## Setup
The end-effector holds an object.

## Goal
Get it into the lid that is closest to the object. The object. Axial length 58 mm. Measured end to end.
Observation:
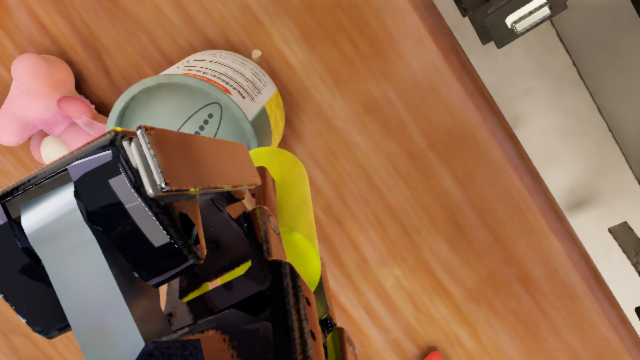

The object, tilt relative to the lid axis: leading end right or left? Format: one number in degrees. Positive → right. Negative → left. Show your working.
Leading end at [268, 183]
10 mm back along its center line: [268, 195]
If it were straight, that would be at [262, 194]
The difference has a component of 6.5 px right
At about 2.76 px/mm, that's 6.5 / 2.76 = 2.4 mm
Its tail end leans asin(2.4 / 10) = 14° that way, so its leading end points left
Final answer: -14
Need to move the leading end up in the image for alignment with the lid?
yes
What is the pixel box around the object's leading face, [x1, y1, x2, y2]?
[228, 146, 308, 218]
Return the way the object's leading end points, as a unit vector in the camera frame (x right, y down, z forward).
[-0.08, -0.42, 0.90]
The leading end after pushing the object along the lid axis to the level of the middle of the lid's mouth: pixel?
[280, 162]
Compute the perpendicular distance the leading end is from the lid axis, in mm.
41.5 mm
